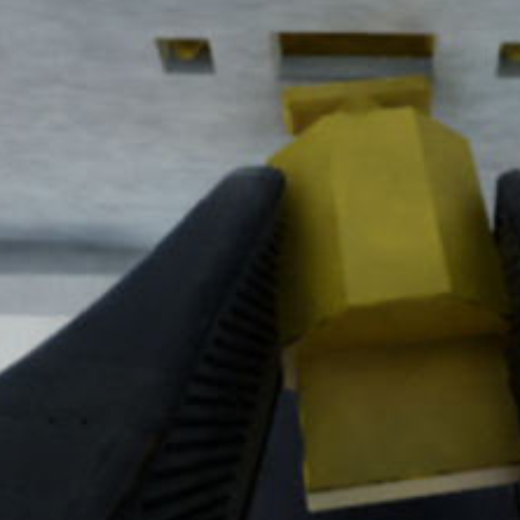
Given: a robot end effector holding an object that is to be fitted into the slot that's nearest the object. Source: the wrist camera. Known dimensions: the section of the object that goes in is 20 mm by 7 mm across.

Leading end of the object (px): (355, 93)
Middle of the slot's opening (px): (354, 58)
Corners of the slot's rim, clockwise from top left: (272, 35), (435, 37), (432, 81), (278, 79)
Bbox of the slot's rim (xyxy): [272, 35, 435, 81]
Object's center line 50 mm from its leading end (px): (413, 461)
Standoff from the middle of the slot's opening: 2.9 mm
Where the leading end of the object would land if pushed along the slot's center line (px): (356, 77)
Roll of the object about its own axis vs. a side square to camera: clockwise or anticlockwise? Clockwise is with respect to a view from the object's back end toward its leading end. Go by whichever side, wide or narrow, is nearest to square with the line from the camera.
Clockwise
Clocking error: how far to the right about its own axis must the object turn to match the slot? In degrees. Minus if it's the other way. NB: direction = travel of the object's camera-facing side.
-1.2
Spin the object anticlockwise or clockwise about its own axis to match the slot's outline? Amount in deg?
Anticlockwise, 1.2°
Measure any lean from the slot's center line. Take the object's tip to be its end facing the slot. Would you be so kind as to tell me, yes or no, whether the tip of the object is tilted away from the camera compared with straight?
Yes
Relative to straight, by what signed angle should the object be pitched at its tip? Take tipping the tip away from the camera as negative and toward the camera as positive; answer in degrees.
+2.0°
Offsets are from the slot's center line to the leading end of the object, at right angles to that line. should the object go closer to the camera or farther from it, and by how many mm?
closer to the camera, 3.8 mm
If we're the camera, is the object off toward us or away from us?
away from us
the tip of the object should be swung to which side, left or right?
right
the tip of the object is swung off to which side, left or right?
left
